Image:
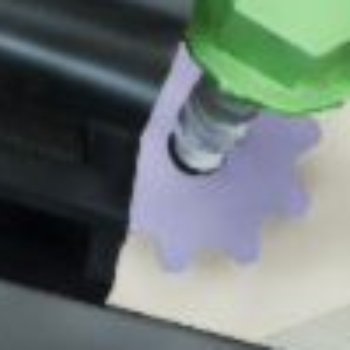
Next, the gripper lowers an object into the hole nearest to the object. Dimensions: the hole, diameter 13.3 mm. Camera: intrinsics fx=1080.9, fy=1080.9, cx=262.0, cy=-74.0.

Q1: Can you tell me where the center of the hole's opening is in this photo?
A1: (198, 144)
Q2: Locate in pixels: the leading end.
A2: (200, 143)
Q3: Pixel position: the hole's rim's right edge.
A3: (229, 144)
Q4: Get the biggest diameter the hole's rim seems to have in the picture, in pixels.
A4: 63
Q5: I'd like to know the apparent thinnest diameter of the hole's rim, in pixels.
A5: 60
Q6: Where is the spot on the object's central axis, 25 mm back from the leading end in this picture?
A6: (240, 84)
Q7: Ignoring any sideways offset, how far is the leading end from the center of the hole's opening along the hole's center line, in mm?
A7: Can't tell exactly when looking along the axis: roughly 7 to 32 mm. A side view would help.
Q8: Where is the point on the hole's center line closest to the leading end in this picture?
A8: (200, 140)
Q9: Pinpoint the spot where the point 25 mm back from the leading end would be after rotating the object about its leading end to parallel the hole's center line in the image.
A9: (202, 139)
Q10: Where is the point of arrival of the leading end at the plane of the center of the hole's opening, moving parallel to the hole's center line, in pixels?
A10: (198, 147)
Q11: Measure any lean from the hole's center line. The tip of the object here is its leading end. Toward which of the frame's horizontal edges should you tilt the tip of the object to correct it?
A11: Toward the top edge
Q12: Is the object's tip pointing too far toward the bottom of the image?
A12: Yes
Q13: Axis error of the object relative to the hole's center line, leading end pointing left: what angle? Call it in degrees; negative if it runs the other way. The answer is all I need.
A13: 15
